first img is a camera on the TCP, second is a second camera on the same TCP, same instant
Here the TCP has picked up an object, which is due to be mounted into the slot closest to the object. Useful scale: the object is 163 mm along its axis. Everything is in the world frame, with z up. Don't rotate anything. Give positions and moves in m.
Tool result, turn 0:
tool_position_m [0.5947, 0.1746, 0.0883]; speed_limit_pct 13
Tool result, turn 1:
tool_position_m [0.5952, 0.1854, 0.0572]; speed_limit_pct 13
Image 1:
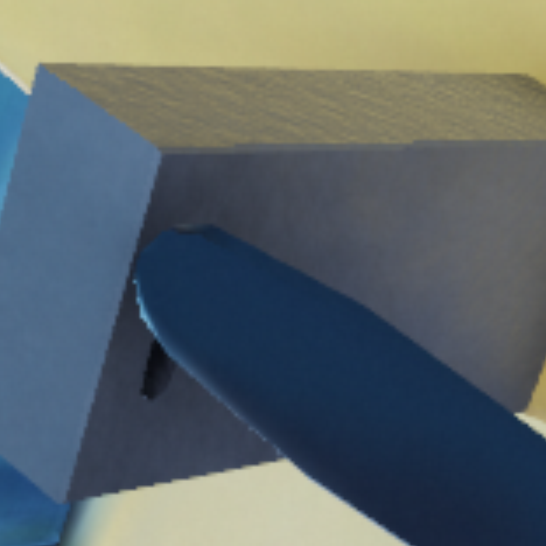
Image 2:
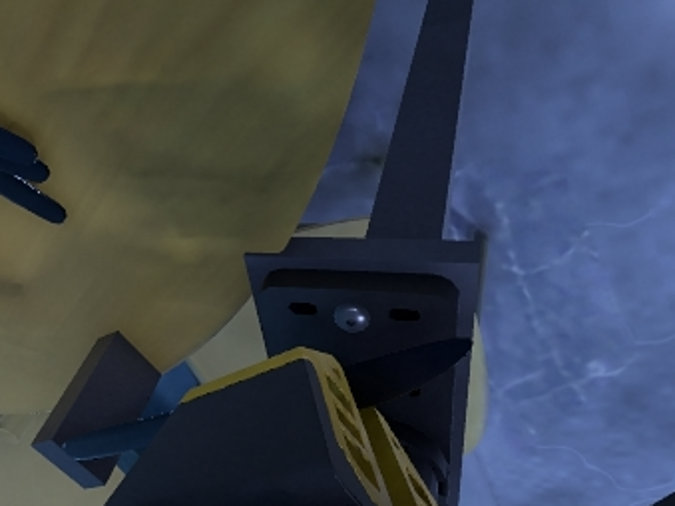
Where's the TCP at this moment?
[0.5952, 0.1854, 0.0572]
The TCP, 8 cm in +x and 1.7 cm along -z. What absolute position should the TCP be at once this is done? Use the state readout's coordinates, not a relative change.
[0.6752, 0.1854, 0.0402]
